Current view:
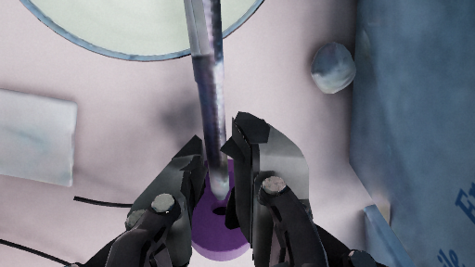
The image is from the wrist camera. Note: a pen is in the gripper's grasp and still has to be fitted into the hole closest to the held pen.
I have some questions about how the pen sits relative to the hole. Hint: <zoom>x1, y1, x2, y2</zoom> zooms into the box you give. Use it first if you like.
<zoom>180, 140, 280, 240</zoom>
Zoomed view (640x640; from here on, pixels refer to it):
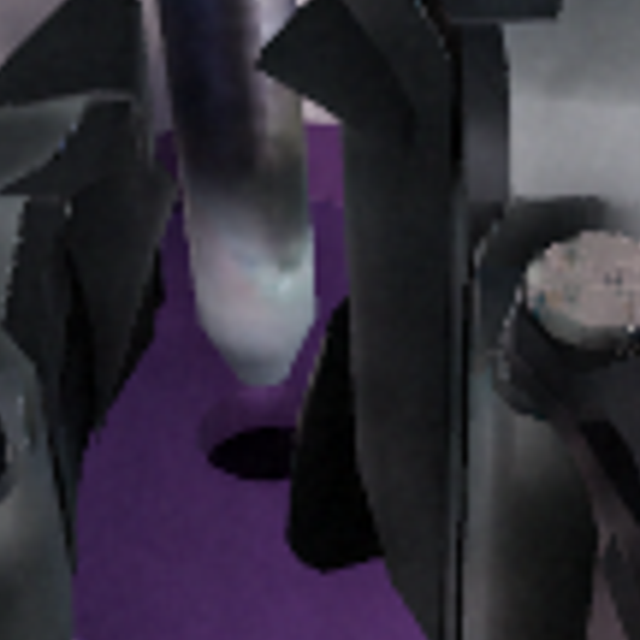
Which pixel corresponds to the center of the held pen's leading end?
[263, 374]
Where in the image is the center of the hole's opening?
[269, 432]
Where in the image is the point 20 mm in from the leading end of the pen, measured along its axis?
[250, 245]
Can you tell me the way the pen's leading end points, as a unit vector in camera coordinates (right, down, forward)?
[0.02, 0.73, 0.68]
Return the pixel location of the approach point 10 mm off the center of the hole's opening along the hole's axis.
[269, 398]
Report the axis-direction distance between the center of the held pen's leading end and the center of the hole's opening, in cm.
1.48
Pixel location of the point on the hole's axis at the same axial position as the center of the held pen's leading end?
[268, 380]
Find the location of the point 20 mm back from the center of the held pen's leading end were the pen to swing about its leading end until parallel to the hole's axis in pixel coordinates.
[262, 291]
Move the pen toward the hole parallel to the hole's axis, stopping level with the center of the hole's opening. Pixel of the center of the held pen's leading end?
[264, 426]
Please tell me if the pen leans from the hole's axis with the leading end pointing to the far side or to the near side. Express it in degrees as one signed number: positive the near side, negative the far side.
13
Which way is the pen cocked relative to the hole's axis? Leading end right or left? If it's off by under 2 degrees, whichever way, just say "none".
right
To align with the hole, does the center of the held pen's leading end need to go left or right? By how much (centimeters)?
0.05 cm right
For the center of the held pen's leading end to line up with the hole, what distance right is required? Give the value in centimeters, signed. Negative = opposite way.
0.05
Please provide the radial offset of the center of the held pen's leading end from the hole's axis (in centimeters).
0.08
